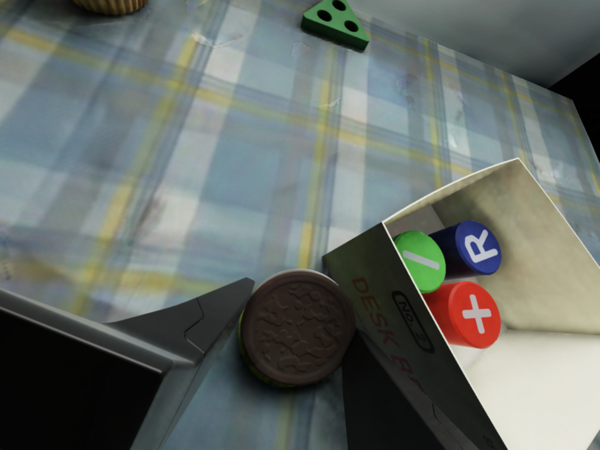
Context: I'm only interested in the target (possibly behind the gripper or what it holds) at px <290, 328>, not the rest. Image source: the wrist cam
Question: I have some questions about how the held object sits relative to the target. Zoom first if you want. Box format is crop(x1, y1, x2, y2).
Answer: crop(170, 230, 370, 430)
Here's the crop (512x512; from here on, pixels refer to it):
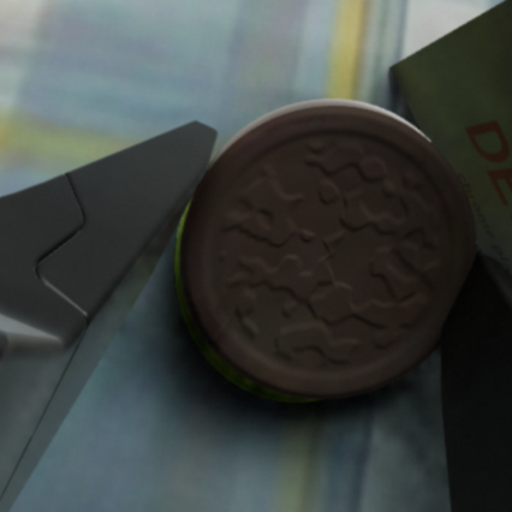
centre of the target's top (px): (308, 252)
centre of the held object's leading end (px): (328, 236)
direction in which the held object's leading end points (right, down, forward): [-0.10, -0.04, 0.99]
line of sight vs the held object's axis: 24 deg
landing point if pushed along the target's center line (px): (311, 234)
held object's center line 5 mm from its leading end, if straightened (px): (336, 238)
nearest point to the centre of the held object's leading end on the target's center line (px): (325, 256)

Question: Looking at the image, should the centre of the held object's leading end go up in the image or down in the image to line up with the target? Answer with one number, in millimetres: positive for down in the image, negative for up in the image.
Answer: 2.9

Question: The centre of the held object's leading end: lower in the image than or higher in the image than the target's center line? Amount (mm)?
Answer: higher, 2.9 mm

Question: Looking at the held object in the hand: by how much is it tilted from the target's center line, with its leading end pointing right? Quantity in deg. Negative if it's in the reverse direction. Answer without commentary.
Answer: 9

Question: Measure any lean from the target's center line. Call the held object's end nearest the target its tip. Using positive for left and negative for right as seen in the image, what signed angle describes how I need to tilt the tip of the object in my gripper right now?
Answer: 9°

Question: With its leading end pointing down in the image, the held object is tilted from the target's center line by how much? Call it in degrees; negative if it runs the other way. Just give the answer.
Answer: -22

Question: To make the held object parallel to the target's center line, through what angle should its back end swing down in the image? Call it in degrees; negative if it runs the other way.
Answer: -22

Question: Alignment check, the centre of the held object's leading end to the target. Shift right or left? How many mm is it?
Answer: left, 0.5 mm
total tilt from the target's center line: 24 deg
